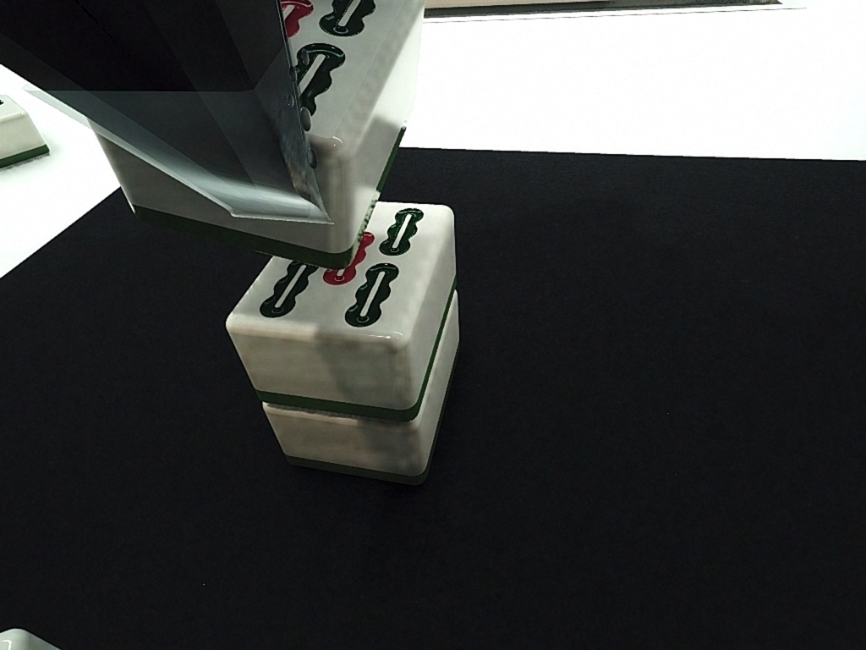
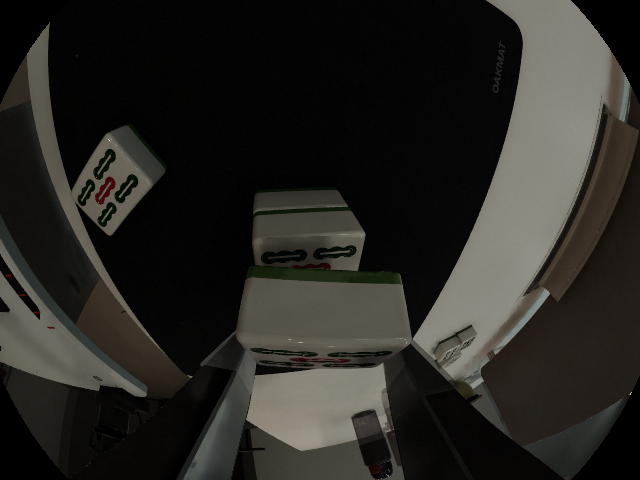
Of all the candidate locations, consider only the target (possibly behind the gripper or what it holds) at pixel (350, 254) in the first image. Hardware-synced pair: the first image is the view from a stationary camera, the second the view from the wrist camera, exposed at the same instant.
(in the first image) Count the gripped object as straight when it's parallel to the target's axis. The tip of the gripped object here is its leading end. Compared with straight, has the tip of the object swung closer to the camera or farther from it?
farther
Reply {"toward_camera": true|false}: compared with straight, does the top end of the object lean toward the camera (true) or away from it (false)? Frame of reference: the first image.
{"toward_camera": true}
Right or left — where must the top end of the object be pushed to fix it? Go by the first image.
It must be pushed to the left.
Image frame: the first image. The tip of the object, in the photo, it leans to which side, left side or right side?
left
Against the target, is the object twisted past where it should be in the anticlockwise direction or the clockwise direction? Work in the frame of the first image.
anticlockwise
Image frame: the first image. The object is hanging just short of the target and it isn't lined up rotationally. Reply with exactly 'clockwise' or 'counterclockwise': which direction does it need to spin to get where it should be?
clockwise
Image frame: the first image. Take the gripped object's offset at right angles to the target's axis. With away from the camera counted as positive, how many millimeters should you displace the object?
-2.9 mm
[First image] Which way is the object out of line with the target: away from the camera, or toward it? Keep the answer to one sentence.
It is out of line away from the camera.
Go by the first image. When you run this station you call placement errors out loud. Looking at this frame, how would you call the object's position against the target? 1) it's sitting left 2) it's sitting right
1
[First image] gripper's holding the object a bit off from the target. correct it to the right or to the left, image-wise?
to the right
